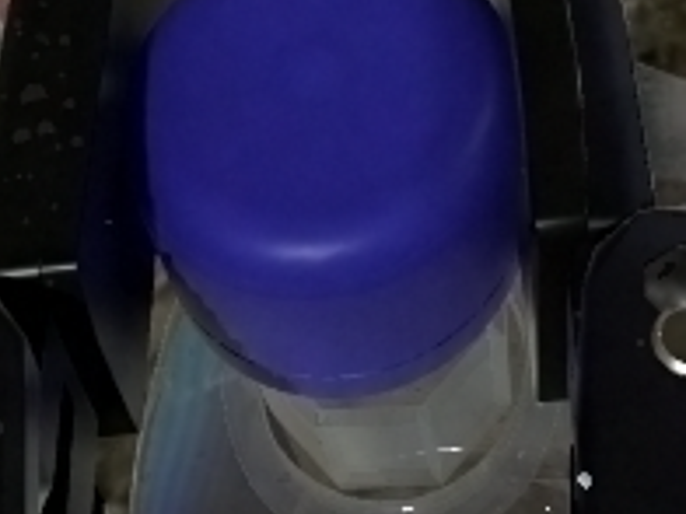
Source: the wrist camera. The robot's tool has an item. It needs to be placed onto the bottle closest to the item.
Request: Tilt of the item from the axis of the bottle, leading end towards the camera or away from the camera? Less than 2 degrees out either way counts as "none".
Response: towards
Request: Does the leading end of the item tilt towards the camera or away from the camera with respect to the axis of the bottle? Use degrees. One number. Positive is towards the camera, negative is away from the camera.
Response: +3.2
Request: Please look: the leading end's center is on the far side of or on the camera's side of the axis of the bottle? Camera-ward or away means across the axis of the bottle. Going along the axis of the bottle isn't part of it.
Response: far side
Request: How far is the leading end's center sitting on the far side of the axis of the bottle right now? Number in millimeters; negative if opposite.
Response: +1.5
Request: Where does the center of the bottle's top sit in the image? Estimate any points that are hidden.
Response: (371, 285)
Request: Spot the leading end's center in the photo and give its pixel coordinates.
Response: (347, 210)
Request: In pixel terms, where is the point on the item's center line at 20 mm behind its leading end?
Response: (316, 76)
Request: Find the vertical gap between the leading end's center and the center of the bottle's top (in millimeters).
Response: 12.0 mm
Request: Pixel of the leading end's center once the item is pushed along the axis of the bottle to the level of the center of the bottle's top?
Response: (362, 269)
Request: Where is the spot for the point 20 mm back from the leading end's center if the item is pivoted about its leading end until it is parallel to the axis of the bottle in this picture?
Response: (317, 90)
